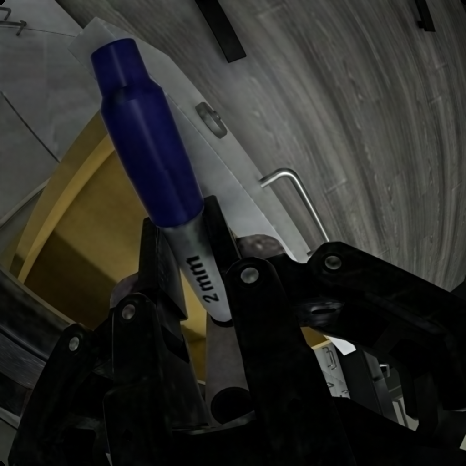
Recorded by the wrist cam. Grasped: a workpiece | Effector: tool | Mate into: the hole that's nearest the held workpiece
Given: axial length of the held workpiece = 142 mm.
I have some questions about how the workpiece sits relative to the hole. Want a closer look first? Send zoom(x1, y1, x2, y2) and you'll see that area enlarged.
zoom(140, 220, 310, 390)
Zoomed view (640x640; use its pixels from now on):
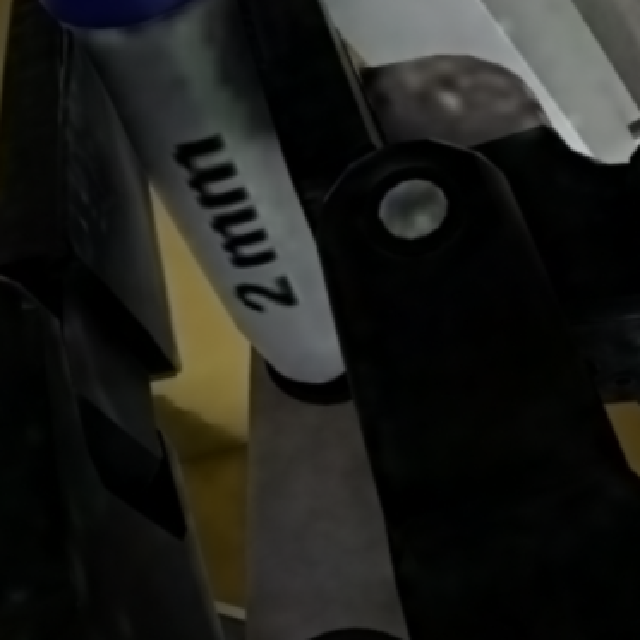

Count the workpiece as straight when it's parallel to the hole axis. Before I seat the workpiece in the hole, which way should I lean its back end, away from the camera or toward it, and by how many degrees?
Away from the camera, by 6 degrees.

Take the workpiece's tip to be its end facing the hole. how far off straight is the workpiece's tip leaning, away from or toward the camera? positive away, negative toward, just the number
+6°

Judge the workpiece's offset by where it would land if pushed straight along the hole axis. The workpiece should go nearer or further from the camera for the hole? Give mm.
Further, 8.6 mm.

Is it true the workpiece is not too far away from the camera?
Yes

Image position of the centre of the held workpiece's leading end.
(320,356)

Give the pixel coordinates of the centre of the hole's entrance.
(332,347)

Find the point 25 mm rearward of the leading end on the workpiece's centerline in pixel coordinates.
(282,282)

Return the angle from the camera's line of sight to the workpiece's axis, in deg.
29

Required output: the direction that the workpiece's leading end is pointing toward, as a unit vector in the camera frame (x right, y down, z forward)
[0.19, 0.72, 0.67]

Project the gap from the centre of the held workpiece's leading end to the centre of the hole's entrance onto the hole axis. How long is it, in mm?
11.1 mm

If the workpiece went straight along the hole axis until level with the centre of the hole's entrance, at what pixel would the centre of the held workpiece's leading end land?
(334,388)

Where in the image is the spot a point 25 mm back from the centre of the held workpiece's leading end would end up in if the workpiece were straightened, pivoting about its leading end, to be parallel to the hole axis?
(282,267)

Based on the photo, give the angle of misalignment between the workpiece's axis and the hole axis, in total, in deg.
6
